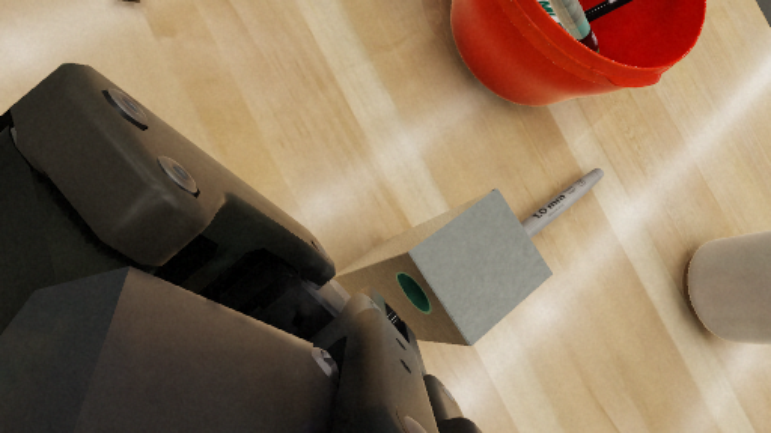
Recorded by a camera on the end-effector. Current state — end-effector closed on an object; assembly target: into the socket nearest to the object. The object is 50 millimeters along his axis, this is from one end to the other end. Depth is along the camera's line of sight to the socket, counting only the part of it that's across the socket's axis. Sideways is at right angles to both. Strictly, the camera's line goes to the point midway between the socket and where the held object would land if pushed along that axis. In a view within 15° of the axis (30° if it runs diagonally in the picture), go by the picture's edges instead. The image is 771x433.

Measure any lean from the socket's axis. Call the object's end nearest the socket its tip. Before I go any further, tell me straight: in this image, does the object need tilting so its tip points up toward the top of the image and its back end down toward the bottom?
No
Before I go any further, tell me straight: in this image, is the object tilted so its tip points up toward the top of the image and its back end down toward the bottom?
Yes
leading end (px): (388, 311)
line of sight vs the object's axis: 75°
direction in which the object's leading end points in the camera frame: [0.70, -0.61, 0.38]
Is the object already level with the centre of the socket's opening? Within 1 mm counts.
no
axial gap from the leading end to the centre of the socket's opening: 10.6 mm
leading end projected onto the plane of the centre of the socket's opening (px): (413, 292)
